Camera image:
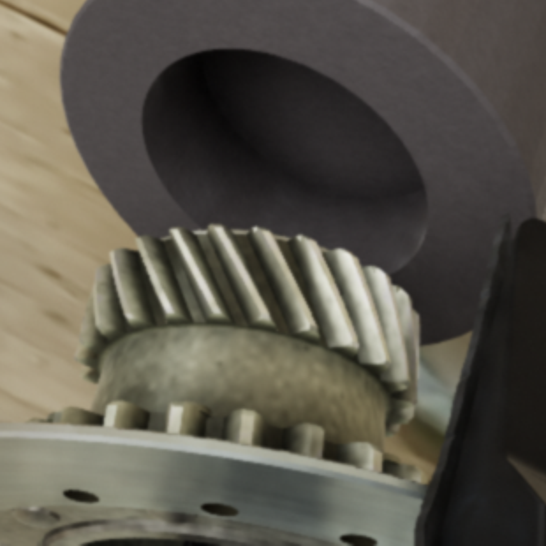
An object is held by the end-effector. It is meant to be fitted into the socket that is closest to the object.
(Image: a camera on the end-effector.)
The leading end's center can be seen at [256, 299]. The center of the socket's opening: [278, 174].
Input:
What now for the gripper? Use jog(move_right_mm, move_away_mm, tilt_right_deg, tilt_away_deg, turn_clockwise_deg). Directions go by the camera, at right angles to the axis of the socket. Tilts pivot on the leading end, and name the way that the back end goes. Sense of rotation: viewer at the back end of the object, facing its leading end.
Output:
jog(-6.6, -3.9, -19, -5, 0)
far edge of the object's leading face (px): [216, 357]
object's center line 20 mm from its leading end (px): [236, 434]
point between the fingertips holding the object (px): [403, 286]
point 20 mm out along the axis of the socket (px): [222, 267]
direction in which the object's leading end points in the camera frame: [0.14, -0.76, 0.63]
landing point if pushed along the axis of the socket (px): [306, 209]
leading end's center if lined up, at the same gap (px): [225, 262]
